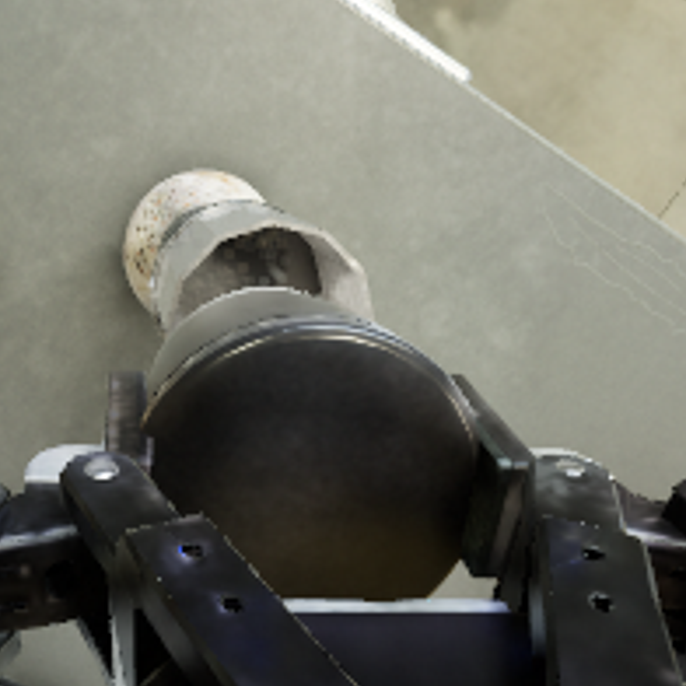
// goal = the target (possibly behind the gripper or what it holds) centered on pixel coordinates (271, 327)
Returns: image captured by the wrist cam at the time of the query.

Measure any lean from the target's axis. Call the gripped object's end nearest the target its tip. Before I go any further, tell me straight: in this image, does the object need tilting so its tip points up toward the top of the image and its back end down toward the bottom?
No
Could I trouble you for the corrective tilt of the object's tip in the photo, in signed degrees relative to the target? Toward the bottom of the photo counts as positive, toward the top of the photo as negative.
+2°
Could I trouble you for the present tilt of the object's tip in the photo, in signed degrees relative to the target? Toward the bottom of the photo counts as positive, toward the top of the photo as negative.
-2°
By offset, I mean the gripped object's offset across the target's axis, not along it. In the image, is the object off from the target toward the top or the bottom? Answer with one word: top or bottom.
bottom
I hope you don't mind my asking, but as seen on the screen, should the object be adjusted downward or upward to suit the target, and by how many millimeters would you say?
Upward, 11.9 mm
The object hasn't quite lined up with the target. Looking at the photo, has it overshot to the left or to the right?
It has overshot to the left.
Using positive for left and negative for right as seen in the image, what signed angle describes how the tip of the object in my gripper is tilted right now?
-2°
